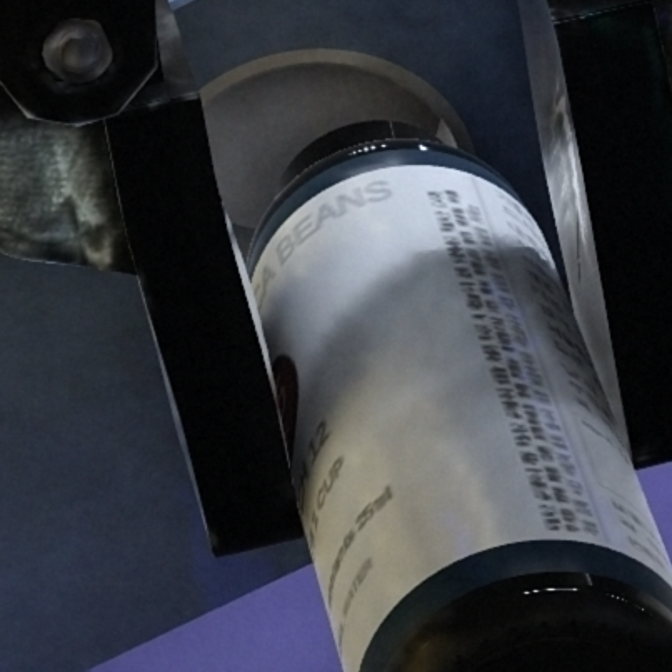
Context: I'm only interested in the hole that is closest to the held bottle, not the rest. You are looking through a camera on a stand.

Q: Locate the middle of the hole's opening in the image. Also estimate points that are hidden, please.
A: (310, 194)
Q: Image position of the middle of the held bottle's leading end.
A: (370, 206)
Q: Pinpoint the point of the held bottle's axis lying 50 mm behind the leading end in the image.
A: (489, 568)
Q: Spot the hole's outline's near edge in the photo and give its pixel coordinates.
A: (284, 65)
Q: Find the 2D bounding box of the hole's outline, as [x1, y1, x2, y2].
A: [156, 62, 463, 321]
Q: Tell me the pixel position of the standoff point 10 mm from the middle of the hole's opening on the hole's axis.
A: (322, 262)
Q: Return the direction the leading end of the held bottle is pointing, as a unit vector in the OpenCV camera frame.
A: [-0.09, -0.50, 0.86]
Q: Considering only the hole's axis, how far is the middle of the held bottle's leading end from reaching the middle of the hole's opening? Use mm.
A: 2.8 mm
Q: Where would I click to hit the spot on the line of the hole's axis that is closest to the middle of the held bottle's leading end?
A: (313, 213)
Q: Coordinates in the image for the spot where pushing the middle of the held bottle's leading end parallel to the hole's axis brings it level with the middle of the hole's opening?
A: (366, 187)
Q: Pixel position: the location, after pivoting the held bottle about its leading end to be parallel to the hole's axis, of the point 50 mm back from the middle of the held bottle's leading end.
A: (447, 584)
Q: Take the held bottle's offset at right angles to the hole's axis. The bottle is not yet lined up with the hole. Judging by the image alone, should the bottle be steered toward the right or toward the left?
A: Toward the left
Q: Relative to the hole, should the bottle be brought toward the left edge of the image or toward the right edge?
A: It should be brought toward the left edge.
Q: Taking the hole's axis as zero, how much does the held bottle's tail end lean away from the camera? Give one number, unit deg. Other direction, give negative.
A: -1
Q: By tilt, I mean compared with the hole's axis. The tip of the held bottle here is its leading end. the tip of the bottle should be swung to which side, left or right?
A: right
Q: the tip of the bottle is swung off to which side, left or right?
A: left
